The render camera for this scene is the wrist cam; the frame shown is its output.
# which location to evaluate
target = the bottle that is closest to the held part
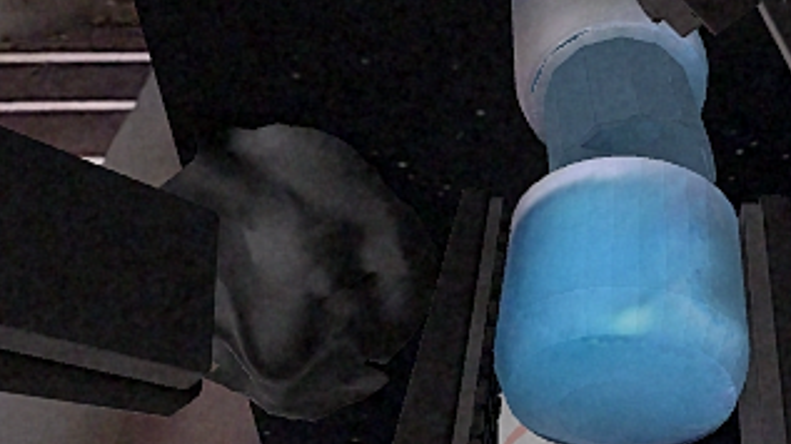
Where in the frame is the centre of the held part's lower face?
(625, 237)

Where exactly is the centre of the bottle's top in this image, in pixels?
(635, 183)

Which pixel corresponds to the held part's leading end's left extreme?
(513, 246)

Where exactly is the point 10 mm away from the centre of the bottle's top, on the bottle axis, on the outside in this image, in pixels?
(642, 217)

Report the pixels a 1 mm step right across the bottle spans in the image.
5.1

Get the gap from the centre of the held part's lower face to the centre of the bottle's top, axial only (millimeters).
22.8 mm

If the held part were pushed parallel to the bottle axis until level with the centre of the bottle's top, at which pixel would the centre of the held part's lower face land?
(609, 154)

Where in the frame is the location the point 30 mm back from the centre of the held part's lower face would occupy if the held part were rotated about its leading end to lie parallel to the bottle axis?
(652, 384)

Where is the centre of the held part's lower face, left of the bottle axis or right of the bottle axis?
Left

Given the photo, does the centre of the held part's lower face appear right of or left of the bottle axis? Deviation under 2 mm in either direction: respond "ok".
Left

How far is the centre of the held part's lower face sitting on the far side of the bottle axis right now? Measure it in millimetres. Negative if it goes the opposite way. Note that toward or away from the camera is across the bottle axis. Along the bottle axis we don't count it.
-8.4

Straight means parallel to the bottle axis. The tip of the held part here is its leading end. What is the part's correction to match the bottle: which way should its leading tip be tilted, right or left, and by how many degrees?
Left, 9.4 degrees

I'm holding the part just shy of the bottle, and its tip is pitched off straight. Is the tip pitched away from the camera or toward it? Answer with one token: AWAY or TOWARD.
TOWARD

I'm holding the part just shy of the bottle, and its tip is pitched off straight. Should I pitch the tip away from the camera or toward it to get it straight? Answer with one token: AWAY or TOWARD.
AWAY
